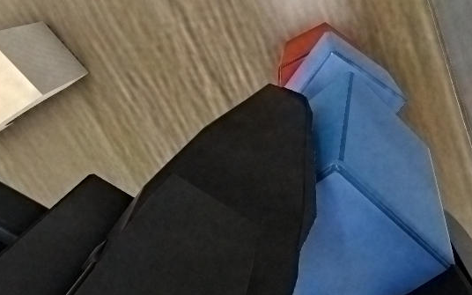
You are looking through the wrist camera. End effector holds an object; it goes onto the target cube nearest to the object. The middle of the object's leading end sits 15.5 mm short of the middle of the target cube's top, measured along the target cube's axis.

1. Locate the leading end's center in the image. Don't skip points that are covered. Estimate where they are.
[346, 143]
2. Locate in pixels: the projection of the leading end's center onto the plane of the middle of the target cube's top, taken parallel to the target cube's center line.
[340, 116]
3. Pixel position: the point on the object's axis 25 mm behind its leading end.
[335, 235]
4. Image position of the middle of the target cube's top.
[340, 115]
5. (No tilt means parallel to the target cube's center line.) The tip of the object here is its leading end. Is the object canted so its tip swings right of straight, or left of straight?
Right
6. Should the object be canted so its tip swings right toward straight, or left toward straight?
Left
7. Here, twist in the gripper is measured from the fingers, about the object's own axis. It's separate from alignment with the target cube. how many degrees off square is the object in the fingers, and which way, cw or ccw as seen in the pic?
8.4° cw
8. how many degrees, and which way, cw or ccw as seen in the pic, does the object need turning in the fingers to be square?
8.4° ccw
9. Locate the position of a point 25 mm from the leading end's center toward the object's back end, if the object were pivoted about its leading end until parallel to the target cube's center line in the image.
[361, 218]
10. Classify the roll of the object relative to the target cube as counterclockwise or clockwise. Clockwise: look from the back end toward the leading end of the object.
Clockwise
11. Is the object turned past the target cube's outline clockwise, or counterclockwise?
clockwise
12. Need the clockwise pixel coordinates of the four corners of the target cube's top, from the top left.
[332, 46], [409, 101], [347, 176], [270, 128]
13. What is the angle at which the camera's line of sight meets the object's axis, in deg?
39.3 degrees
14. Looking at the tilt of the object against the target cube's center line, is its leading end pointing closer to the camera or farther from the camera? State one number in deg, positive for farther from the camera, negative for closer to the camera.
-7.1
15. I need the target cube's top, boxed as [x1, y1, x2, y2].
[270, 46, 409, 176]
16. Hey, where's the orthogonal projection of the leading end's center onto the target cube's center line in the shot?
[346, 142]
